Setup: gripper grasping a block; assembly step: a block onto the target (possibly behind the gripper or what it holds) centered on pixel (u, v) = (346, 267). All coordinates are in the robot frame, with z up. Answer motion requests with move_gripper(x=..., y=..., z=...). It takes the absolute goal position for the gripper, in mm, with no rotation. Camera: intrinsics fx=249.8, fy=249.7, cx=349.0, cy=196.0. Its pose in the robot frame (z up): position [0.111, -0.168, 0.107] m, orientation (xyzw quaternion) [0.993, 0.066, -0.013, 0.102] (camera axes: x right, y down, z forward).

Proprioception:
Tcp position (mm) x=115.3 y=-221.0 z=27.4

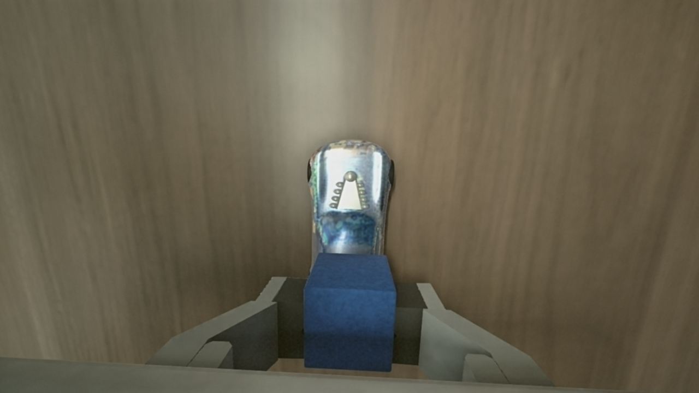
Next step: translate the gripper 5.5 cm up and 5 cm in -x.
move_gripper(x=65.3, y=-221.0, z=82.4)
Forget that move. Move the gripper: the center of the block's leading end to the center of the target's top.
move_gripper(x=112.7, y=-215.1, z=25.6)
